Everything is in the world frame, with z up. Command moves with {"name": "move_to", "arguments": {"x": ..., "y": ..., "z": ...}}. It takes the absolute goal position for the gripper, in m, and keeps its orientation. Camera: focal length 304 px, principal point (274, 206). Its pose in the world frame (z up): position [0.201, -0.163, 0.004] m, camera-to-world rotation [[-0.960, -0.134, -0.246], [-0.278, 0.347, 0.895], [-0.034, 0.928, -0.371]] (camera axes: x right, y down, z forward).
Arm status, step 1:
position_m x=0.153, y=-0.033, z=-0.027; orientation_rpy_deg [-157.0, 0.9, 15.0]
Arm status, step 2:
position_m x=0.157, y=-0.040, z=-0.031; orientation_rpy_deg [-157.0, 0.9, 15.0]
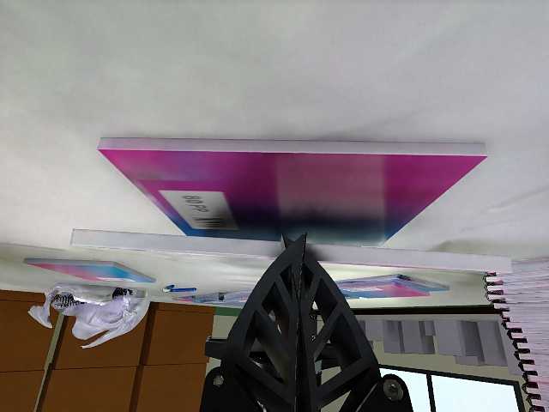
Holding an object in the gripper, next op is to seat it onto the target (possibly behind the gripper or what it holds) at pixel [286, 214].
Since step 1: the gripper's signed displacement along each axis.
x=0.004, y=-0.007, z=-0.004
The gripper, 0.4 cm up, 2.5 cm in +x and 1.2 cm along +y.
{"name": "move_to", "arguments": {"x": 0.182, "y": -0.028, "z": -0.027}}
